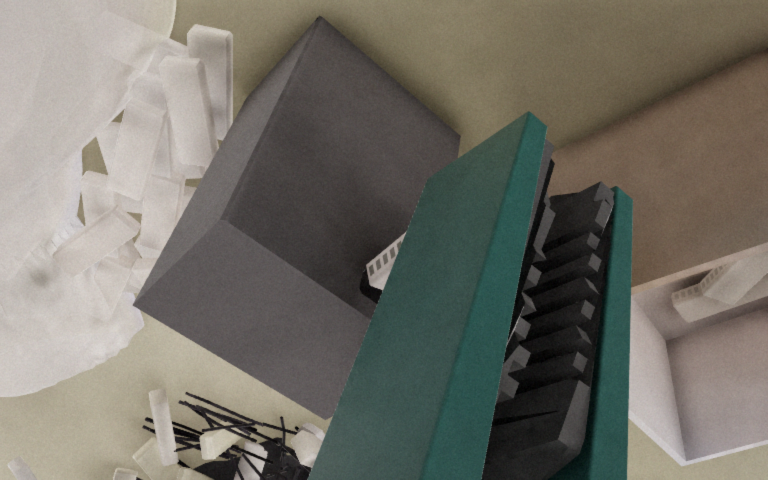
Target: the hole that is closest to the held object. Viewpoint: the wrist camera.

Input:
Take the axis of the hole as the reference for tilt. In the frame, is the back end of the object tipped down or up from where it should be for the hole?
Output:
up

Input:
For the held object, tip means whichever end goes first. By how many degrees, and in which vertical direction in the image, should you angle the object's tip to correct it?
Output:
3° up

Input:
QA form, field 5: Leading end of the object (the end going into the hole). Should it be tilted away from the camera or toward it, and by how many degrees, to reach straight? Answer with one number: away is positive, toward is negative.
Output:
5°

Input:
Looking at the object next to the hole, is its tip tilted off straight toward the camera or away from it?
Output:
Its tip is tilted off toward the camera.

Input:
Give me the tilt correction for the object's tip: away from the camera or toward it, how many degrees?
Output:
Away from the camera, 5°

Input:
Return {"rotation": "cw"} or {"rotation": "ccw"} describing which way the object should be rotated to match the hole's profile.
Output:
{"rotation": "cw"}

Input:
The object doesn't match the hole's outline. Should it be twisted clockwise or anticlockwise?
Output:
clockwise

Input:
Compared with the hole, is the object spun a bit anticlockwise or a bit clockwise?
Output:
anticlockwise

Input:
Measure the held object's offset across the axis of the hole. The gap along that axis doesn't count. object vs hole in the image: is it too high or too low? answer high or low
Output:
high

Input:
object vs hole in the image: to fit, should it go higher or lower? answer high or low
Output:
low

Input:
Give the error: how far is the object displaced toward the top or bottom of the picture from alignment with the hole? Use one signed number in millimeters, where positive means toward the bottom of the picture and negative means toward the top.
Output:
-2 mm
